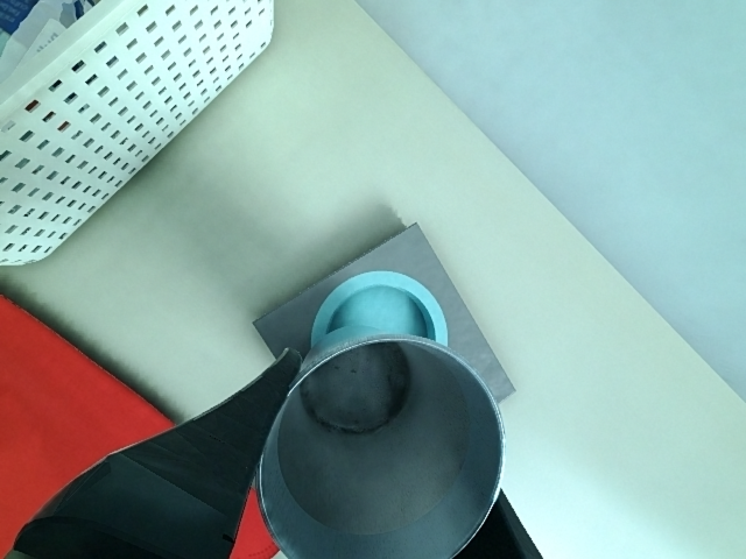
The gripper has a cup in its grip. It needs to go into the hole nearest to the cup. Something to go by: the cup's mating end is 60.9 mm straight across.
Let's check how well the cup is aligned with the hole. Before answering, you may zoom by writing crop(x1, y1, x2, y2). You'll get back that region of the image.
crop(140, 239, 460, 559)
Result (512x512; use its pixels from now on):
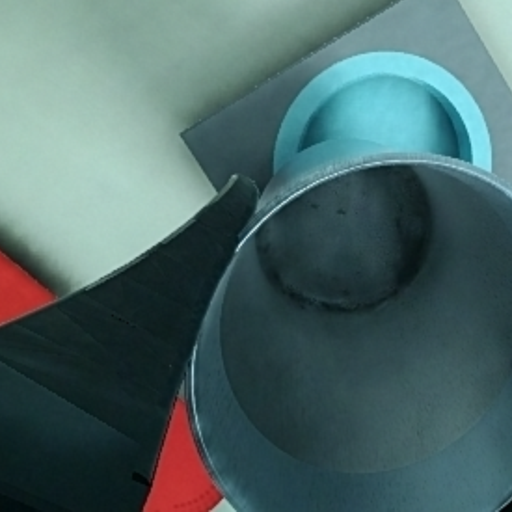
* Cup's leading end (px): (344, 225)
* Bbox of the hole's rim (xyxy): [295, 72, 472, 255]
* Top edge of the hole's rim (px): (387, 72)
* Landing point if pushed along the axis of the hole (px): (340, 217)
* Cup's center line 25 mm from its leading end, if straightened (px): (358, 248)
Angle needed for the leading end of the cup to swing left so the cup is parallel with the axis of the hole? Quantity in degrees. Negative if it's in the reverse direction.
1.4
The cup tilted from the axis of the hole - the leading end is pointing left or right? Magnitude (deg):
1.4 degrees right
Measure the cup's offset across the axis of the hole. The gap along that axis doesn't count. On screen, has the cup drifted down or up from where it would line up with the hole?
Down
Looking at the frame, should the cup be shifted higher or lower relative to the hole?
Higher
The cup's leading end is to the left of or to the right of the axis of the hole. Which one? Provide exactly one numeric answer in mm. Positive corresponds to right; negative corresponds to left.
-17.2
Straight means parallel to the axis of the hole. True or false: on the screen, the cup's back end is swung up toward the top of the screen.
False
